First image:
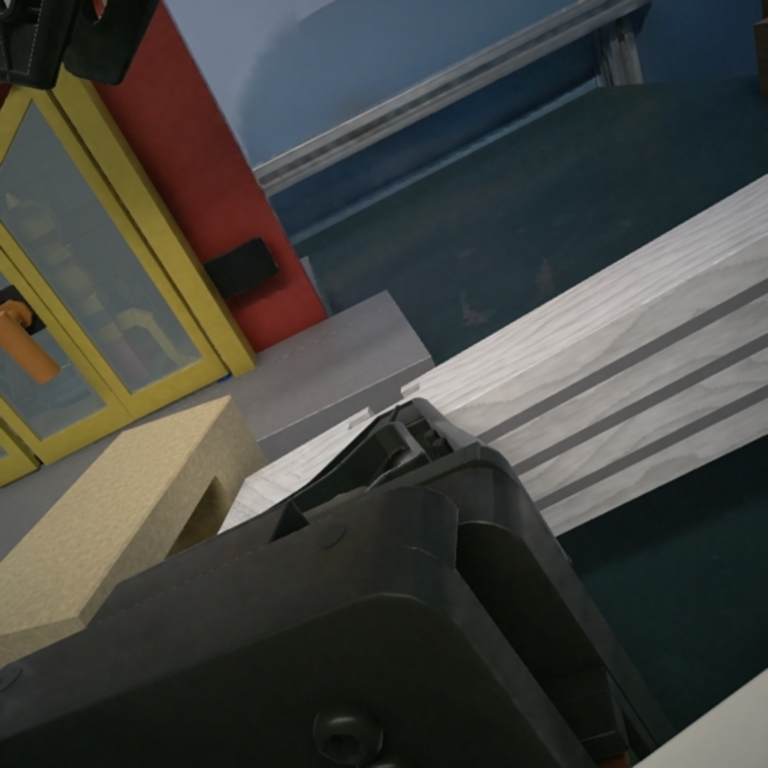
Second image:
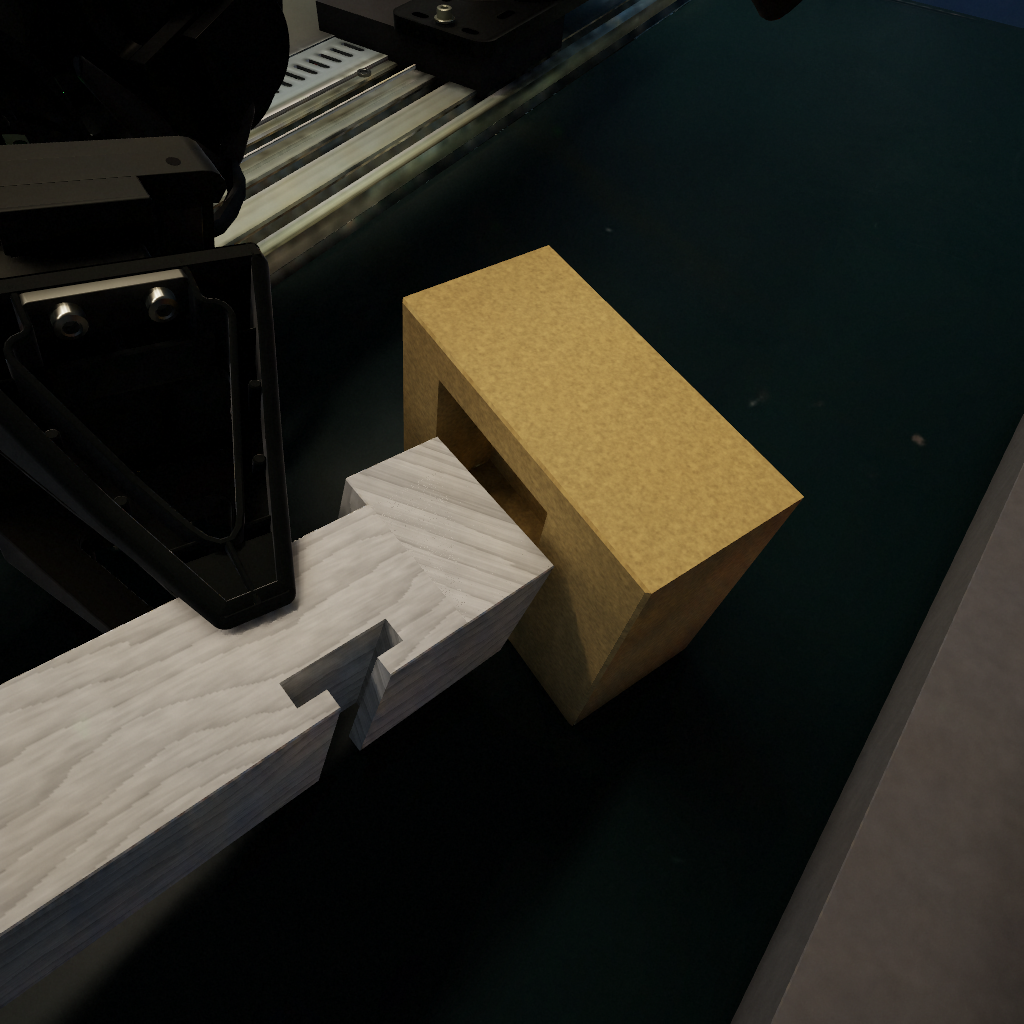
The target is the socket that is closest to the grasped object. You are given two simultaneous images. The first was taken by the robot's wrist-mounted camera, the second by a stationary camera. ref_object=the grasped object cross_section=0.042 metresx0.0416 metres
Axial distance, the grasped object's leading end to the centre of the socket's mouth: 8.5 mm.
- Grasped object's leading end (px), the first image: (272, 571)
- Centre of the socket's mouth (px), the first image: (226, 587)
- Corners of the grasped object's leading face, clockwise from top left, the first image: (245, 478), (325, 576), (303, 681), (201, 565)
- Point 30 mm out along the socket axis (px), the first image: (326, 563)
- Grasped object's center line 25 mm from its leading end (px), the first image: (346, 532)
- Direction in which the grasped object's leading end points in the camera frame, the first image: [-0.84, 0.49, 0.23]
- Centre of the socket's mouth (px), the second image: (482, 497)
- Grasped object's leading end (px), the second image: (470, 548)
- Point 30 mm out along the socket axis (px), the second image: (375, 551)
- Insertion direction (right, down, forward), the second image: [0.81, -0.43, 0.39]
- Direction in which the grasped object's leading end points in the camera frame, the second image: [0.71, -0.41, 0.58]
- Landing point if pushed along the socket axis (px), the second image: (499, 533)
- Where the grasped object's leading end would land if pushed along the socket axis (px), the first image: (246, 578)
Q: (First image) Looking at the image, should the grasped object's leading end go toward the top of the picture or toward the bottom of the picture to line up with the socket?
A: Down
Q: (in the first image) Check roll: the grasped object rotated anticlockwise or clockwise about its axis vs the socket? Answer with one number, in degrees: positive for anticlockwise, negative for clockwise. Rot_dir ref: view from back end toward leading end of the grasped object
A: -4
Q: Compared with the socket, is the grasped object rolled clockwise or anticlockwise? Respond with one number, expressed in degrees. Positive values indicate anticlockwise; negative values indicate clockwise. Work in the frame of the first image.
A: -4
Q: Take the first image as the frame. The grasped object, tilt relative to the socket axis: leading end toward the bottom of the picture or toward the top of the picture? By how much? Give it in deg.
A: 12° down
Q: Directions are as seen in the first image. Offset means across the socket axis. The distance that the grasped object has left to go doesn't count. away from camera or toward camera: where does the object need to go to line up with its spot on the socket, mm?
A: toward camera, 9.9 mm
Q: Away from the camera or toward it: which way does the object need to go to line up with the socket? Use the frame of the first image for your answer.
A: toward
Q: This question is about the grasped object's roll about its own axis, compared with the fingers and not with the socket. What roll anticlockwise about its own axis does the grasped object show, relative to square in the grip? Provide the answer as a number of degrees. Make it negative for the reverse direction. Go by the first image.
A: -1
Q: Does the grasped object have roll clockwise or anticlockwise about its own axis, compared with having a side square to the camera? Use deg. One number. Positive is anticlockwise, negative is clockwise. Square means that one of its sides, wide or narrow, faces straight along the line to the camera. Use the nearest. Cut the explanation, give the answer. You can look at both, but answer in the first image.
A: +27
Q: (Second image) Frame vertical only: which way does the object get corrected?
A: Toward the top
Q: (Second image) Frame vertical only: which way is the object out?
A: Toward the bottom
